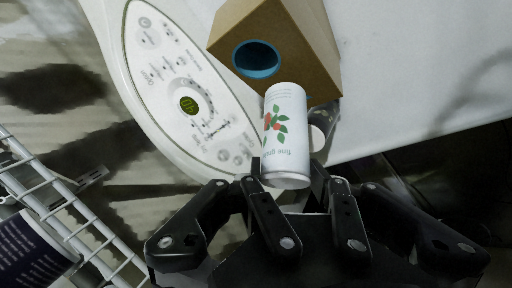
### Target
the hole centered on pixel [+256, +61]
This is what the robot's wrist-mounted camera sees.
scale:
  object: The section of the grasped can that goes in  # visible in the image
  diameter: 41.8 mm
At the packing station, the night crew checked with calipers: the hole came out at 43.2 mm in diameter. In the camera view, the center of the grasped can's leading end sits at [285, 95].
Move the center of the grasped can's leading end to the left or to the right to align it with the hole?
left
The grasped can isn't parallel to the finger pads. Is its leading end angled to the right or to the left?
right
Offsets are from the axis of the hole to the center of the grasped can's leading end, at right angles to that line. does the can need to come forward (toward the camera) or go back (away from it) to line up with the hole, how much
forward, 20 mm
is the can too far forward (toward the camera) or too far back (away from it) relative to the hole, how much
too far back, 20 mm
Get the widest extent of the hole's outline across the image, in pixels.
44 px
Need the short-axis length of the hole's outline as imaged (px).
35 px
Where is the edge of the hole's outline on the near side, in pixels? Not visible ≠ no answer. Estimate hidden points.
[255, 42]
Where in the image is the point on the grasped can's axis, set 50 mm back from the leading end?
[284, 139]
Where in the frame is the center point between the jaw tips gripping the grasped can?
[283, 165]
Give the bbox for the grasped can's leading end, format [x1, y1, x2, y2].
[265, 81, 305, 107]
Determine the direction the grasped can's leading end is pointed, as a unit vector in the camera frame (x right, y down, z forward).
[0.08, -0.91, 0.41]
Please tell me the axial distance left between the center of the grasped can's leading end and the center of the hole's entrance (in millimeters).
23 mm
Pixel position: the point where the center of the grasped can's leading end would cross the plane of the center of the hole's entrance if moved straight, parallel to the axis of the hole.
[285, 77]
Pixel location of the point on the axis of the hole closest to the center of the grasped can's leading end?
[254, 79]
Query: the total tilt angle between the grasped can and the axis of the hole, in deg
0°
